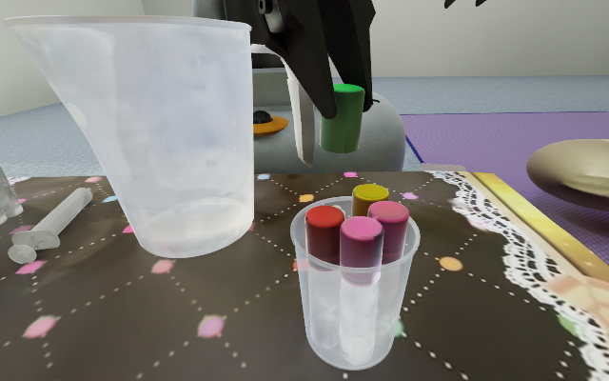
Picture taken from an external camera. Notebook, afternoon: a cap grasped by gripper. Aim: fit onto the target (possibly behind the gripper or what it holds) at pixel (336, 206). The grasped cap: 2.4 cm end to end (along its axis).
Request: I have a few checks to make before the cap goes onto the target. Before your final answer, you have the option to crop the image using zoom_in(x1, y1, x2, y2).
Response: zoom_in(220, 40, 420, 240)
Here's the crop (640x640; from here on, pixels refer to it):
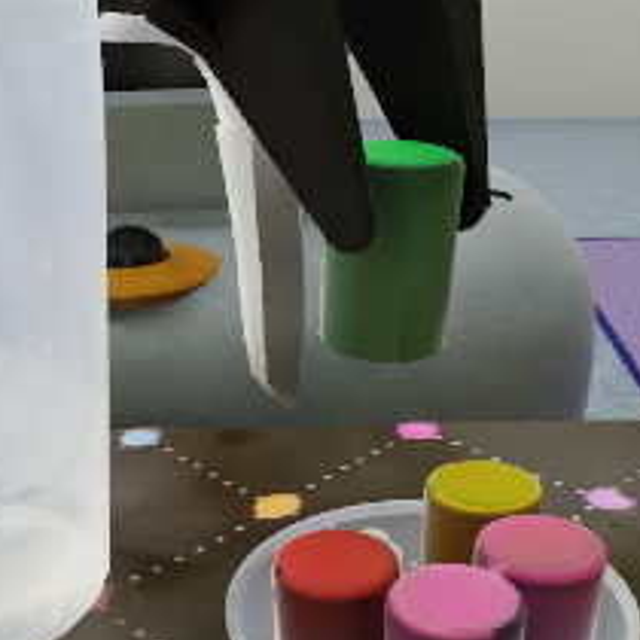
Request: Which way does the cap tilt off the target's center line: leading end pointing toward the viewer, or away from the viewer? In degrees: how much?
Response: 3° away
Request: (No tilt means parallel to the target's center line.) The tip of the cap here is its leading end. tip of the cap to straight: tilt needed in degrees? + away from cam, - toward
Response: -3°
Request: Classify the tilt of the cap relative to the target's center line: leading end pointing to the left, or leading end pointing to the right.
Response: left
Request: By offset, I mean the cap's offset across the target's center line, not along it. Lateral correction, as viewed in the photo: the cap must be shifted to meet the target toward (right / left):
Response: Left
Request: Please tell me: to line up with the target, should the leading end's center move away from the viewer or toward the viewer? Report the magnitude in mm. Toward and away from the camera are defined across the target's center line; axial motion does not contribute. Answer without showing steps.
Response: 2 mm away
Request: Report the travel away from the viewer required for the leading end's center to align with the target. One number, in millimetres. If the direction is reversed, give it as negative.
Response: 2
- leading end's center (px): (382, 337)
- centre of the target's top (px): (372, 532)
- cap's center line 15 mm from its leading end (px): (391, 223)
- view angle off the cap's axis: 68°
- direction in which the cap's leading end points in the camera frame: [-0.02, 0.86, 0.51]
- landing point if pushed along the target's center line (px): (378, 538)
